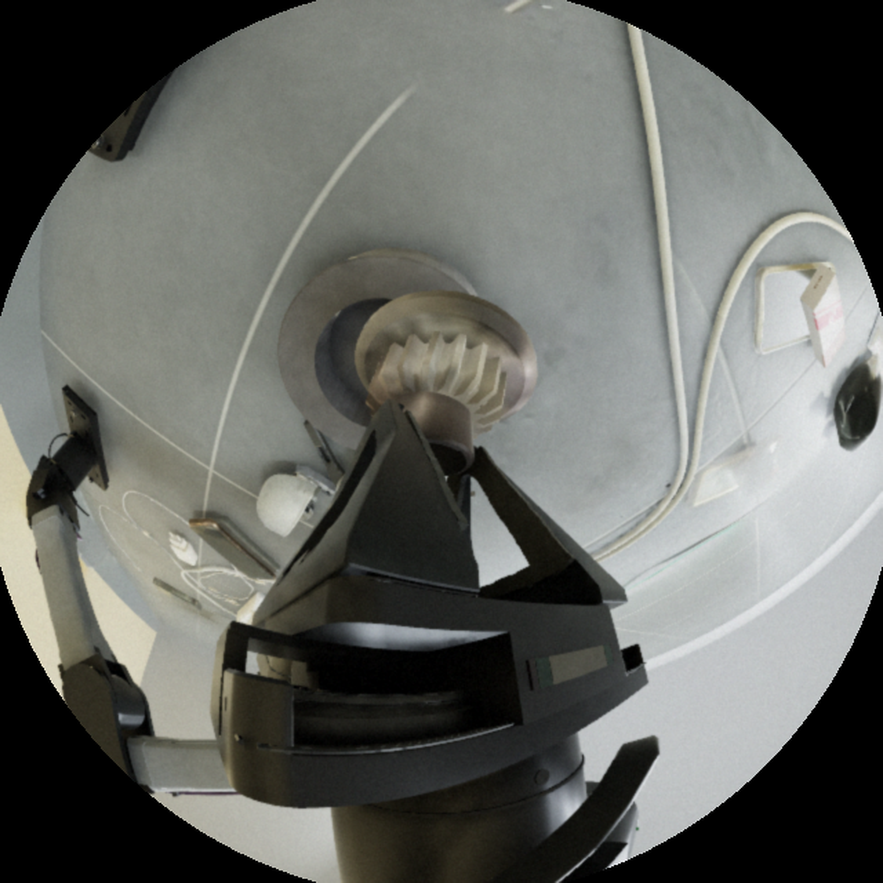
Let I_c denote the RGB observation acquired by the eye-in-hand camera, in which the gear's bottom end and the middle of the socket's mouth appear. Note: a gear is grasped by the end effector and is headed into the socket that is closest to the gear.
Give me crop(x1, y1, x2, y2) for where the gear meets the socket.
crop(250, 130, 760, 640)
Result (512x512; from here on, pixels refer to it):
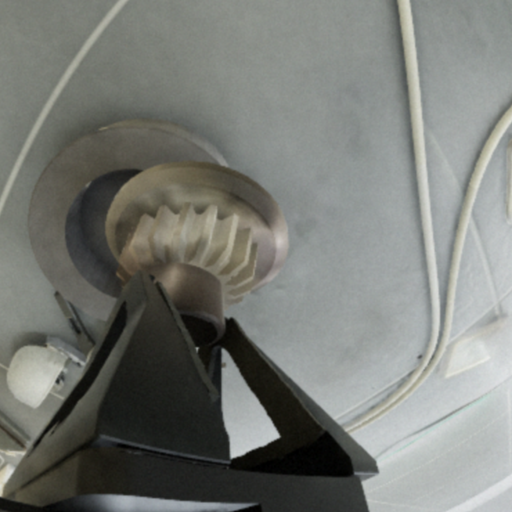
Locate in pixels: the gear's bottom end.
(196, 238)
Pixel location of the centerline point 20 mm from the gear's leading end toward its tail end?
(189, 274)
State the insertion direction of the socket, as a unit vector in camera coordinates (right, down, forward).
[0.02, -0.63, 0.77]
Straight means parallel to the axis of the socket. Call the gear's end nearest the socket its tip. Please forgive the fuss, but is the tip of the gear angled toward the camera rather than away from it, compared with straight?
Yes
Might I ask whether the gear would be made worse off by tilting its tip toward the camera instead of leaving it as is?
Yes
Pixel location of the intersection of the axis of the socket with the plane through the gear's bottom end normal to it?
(119, 273)
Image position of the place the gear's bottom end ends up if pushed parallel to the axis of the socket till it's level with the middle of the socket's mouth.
(196, 211)
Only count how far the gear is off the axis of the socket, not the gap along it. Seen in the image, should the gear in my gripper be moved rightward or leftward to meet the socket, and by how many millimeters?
Leftward, 30.2 mm
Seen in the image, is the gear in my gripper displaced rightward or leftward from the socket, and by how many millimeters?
Rightward, 30.2 mm
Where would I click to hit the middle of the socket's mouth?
(132, 242)
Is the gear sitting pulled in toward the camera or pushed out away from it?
Pulled in toward the camera, 27.4 mm.
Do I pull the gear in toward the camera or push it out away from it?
Push it out away from the camera, 27.4 mm.
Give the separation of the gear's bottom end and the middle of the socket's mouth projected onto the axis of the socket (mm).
33.5
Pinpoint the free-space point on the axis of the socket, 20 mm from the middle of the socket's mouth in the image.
(125, 259)
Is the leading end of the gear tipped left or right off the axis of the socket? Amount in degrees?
1 deg right
